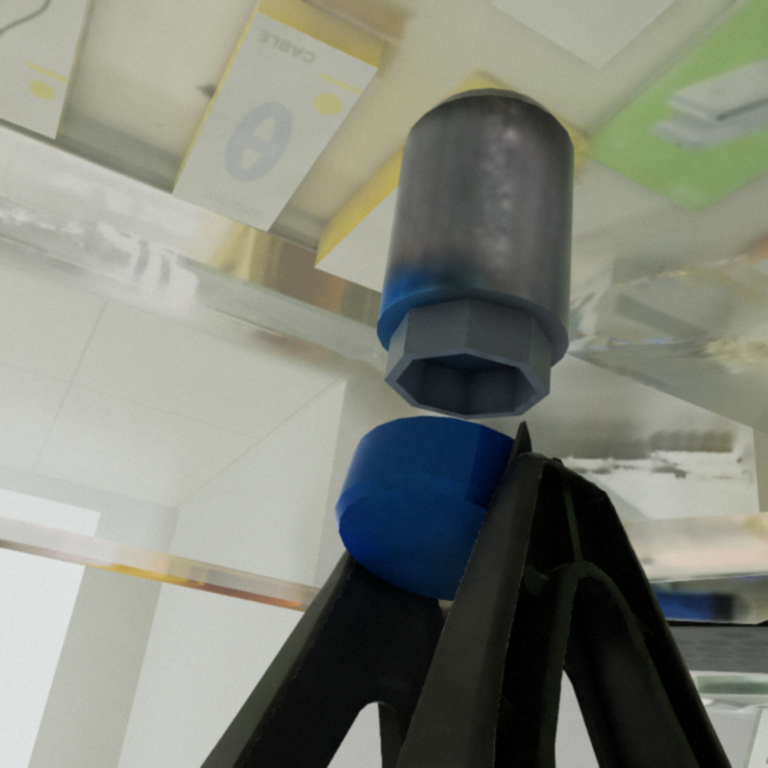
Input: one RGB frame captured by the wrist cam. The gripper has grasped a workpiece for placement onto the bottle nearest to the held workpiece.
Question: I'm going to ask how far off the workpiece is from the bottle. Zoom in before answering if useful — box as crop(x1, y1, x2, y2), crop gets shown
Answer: crop(290, 310, 600, 620)
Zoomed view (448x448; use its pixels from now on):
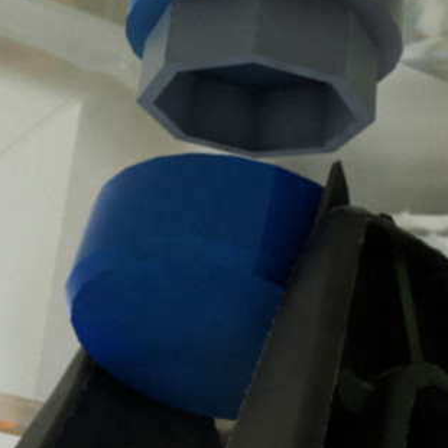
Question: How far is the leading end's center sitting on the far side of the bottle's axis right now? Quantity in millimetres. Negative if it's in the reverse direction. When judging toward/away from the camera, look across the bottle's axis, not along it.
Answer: 5
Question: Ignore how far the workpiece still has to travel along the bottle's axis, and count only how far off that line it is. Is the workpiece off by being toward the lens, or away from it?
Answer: Away from the lens, 5 mm.
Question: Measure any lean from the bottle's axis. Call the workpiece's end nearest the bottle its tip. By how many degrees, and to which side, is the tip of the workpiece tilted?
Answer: 6° to the right
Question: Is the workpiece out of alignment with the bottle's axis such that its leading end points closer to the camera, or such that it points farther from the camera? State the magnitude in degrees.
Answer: Farther, 16°
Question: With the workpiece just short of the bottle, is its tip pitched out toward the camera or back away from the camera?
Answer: Back away from the camera
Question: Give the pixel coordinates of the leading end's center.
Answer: (233, 251)
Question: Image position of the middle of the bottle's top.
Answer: (253, 112)
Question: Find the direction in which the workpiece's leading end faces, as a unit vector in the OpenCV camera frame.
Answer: [0.24, -0.72, 0.64]
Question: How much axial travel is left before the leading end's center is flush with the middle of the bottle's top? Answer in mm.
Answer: 11 mm
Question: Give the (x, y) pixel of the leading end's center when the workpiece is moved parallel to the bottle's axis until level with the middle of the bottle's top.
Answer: (244, 134)
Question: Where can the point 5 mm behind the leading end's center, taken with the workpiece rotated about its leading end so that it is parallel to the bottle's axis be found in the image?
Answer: (228, 306)
